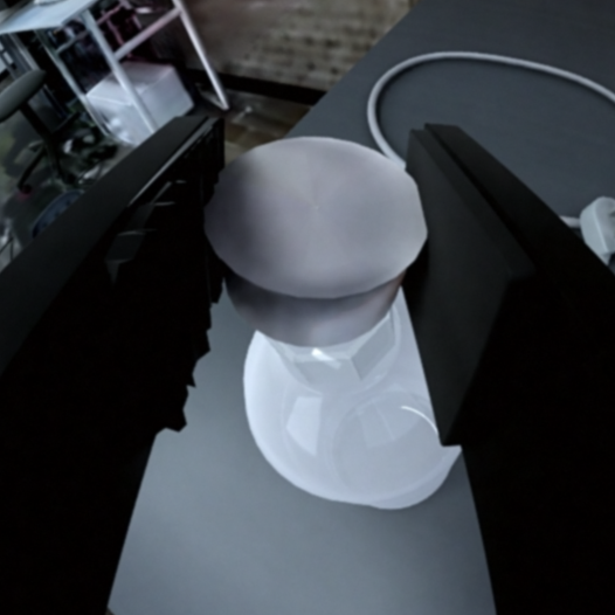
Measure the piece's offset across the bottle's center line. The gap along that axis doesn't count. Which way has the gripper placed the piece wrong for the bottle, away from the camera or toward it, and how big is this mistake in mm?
Away from the camera, 3.0 mm.

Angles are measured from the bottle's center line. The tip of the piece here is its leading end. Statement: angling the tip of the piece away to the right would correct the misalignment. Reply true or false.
true
